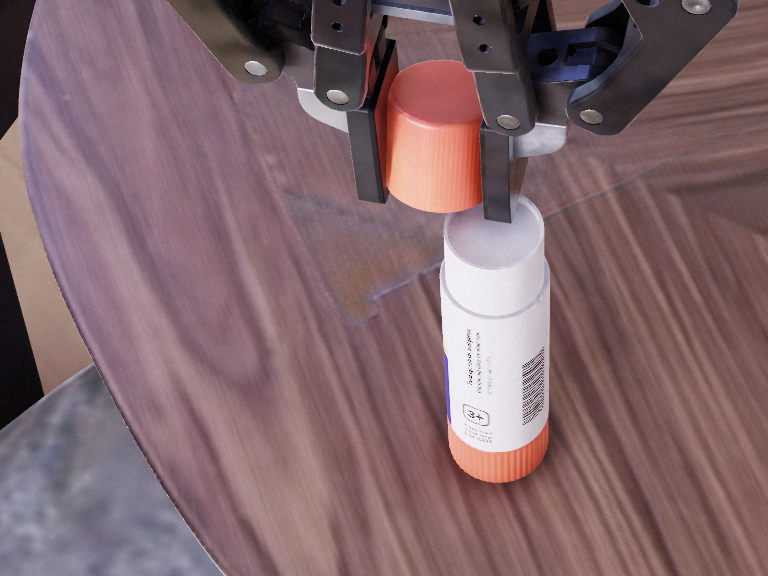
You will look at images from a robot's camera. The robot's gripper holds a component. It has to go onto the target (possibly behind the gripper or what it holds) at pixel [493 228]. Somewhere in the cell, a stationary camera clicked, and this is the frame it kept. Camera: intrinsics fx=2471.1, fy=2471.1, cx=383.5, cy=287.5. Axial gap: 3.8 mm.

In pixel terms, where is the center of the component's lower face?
(440, 177)
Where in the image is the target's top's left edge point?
(443, 230)
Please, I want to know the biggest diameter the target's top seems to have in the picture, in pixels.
101
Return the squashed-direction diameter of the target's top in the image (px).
81
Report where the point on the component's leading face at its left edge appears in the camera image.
(384, 176)
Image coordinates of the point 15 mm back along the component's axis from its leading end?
(442, 127)
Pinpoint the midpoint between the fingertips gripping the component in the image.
(445, 178)
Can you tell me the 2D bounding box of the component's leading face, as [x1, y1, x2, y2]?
[384, 143, 496, 213]
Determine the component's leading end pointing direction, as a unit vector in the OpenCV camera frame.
[-0.02, 0.75, 0.66]
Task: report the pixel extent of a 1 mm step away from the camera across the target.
3.5
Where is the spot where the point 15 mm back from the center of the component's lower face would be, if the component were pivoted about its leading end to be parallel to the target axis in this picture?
(438, 139)
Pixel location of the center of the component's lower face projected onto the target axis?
(493, 219)
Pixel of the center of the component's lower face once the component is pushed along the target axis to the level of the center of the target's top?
(440, 187)
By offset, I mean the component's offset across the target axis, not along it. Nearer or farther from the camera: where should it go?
nearer
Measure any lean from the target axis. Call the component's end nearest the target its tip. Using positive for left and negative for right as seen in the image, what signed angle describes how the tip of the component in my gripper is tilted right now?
4°
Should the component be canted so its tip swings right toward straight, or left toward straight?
Right
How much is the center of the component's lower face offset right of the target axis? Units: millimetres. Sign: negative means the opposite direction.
-12.2
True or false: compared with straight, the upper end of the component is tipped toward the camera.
False
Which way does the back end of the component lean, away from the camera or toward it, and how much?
Away from the camera, 15 degrees.
